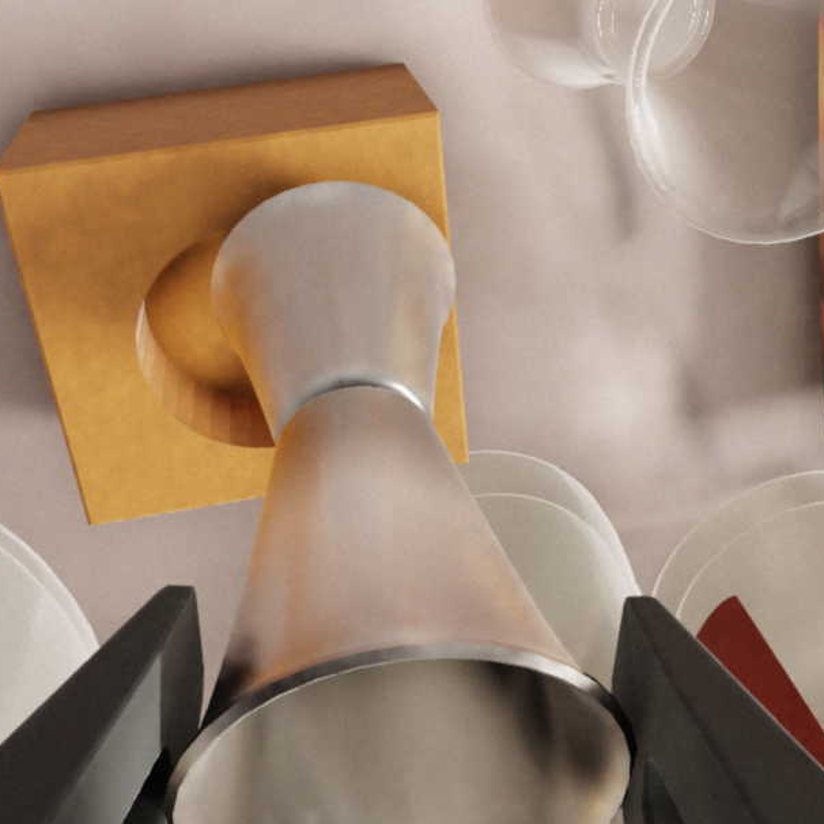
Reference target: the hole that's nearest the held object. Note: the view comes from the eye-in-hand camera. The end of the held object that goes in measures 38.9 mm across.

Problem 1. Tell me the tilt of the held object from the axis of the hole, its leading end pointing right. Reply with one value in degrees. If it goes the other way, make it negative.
2
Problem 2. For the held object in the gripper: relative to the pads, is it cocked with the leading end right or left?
left
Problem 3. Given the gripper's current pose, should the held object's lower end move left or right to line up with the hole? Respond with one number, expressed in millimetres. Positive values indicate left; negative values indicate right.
12.8
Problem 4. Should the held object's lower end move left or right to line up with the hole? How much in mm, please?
12.8 mm left
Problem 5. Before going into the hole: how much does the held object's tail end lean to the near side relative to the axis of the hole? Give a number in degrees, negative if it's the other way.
-9
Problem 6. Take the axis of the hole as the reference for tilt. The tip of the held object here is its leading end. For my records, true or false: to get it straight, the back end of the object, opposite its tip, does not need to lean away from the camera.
True
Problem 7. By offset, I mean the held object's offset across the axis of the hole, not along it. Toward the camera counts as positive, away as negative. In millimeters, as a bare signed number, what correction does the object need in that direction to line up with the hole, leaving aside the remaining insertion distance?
-13.3
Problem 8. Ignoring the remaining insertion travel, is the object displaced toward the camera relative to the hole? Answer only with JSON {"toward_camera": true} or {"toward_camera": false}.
{"toward_camera": true}
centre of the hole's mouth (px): x=263, y=341
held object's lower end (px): x=334, y=289
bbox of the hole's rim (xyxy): [136, 224, 386, 447]
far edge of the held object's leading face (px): x=345, y=385
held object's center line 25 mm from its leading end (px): x=347, y=383
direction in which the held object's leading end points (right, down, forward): [-0.13, -0.55, 0.82]
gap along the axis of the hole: 12.2 mm
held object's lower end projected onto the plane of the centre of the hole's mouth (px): x=327, y=261
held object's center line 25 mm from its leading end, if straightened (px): x=350, y=359
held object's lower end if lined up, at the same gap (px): x=265, y=373
